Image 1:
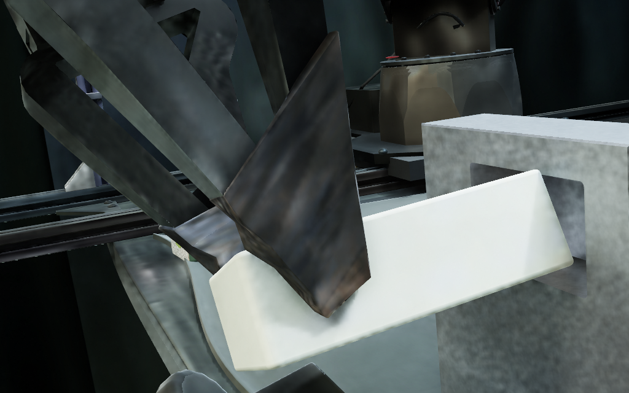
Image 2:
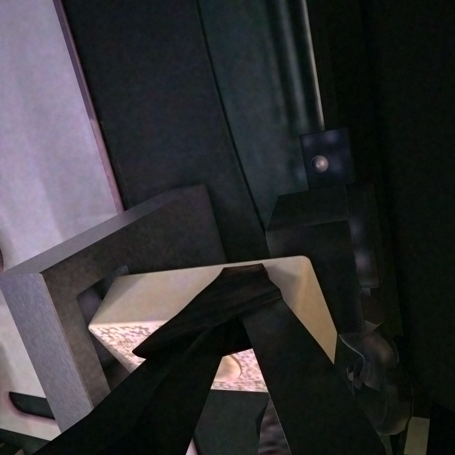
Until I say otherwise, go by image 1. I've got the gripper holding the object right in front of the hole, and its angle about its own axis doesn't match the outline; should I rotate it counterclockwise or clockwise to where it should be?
Rotate it 23.1° clockwise.
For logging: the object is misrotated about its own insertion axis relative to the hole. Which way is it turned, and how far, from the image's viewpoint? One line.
counterclockwise 23.1 degrees
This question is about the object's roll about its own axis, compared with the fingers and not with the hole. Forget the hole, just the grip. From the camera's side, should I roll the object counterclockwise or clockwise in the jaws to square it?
clockwise
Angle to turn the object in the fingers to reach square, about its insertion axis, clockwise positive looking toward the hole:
+8.0°
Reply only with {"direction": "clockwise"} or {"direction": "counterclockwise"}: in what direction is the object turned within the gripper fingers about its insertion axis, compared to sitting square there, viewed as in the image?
{"direction": "counterclockwise"}
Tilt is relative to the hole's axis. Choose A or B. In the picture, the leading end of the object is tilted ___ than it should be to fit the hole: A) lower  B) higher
B
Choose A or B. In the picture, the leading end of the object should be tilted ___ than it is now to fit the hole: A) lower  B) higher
A
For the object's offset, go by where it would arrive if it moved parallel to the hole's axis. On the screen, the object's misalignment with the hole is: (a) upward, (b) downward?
(b) downward
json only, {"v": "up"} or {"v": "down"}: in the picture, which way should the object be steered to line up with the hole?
{"v": "up"}
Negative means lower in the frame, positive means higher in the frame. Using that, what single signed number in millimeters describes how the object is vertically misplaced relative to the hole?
-1.0 mm
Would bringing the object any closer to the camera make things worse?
No
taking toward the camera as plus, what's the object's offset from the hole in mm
-2.0 mm
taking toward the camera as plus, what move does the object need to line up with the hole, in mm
+2.0 mm
